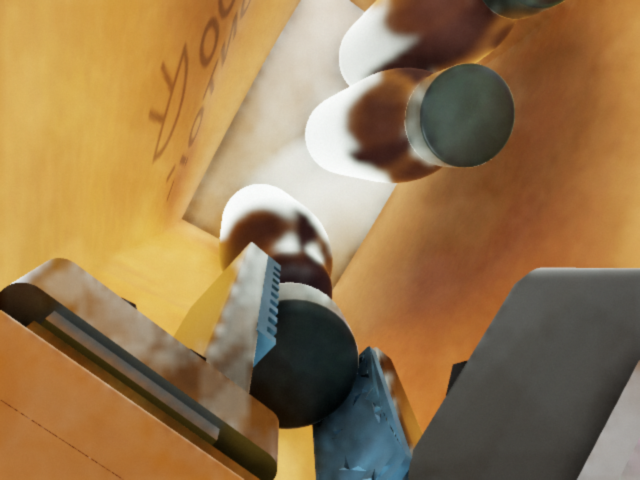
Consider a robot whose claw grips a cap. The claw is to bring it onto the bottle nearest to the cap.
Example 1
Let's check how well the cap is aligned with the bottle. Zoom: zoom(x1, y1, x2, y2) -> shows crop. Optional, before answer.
zoom(170, 230, 410, 470)
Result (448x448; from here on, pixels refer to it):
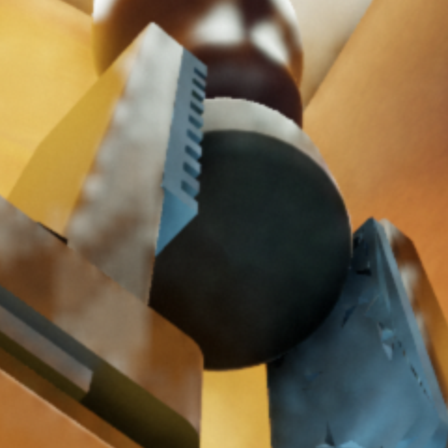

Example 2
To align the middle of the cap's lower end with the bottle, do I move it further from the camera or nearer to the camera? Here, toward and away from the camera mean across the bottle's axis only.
nearer

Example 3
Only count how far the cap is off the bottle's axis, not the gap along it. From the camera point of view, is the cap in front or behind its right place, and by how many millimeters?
Behind, 1 mm

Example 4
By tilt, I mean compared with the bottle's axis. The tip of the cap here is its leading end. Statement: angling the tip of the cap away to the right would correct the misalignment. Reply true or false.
false

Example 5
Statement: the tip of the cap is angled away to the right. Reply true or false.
true

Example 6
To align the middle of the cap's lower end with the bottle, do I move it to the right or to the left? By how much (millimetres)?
6 mm right

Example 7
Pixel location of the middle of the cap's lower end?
(219, 207)

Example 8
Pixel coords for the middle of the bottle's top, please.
(233, 128)

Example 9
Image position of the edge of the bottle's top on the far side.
(253, 184)

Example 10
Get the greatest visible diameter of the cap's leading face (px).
232

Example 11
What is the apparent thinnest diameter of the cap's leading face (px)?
214

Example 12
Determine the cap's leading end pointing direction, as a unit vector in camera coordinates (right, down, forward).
[-0.13, -0.20, 0.97]

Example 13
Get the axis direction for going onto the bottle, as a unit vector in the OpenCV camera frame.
[-0.18, -0.18, 0.97]

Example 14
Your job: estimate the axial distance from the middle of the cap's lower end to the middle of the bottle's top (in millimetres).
27

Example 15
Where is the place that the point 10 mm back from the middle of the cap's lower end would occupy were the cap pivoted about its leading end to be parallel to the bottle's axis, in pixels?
(228, 238)

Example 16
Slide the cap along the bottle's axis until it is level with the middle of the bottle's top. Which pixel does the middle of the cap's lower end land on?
(200, 145)
